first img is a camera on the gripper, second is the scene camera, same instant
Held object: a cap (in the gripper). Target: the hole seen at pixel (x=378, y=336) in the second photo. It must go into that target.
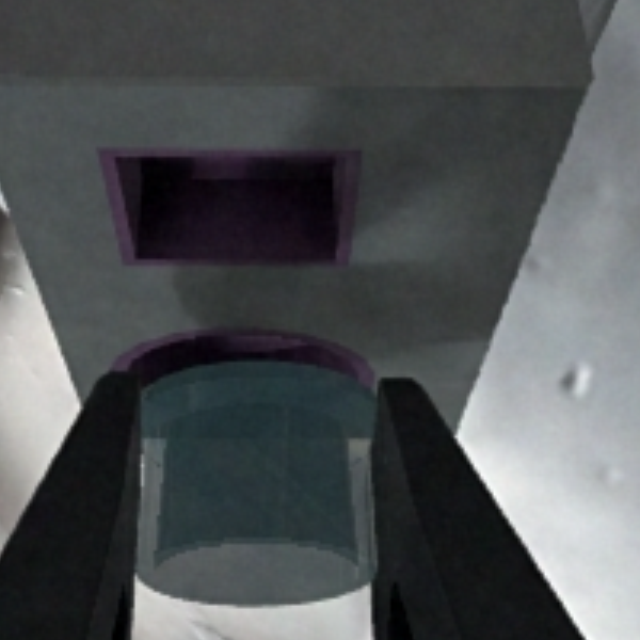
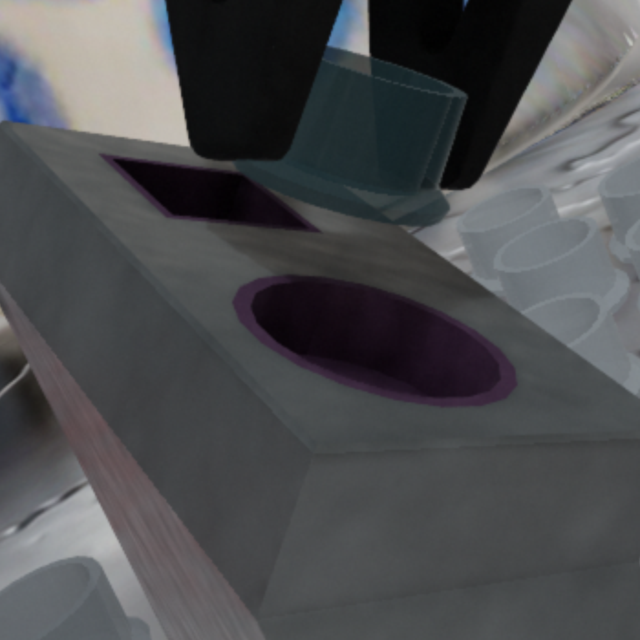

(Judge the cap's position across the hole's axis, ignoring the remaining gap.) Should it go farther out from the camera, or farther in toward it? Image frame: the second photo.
Farther in toward the camera, 13 mm.

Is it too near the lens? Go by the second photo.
No

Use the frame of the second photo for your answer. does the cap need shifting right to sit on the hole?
yes

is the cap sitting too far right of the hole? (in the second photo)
no

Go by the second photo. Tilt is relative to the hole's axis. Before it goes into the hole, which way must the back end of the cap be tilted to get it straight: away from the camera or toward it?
The back end must be tilted 2.7° toward the camera.
